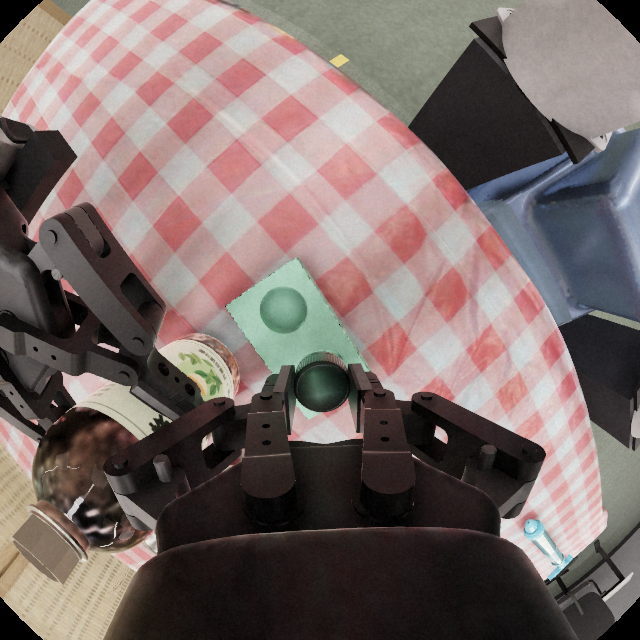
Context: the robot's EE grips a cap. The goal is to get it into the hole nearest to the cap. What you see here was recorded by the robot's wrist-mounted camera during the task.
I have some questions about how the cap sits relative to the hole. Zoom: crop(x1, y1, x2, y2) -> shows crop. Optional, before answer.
crop(220, 260, 370, 410)
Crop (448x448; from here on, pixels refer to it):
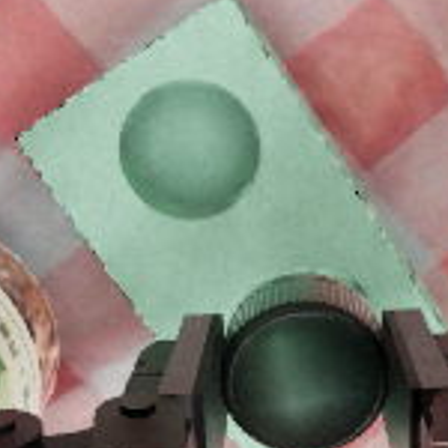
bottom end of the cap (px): (303, 346)
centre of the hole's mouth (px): (313, 331)
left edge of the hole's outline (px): (244, 333)
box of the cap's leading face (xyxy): [225, 272, 381, 416]
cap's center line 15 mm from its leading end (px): (305, 379)
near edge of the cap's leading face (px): (301, 271)
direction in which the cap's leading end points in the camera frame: [-0.01, -0.19, 0.98]
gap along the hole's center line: 29.8 mm
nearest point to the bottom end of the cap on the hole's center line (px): (315, 390)
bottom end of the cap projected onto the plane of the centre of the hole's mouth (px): (302, 293)
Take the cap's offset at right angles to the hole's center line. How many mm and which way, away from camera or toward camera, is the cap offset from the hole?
9.3 mm toward the camera.
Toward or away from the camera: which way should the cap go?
Away from the camera
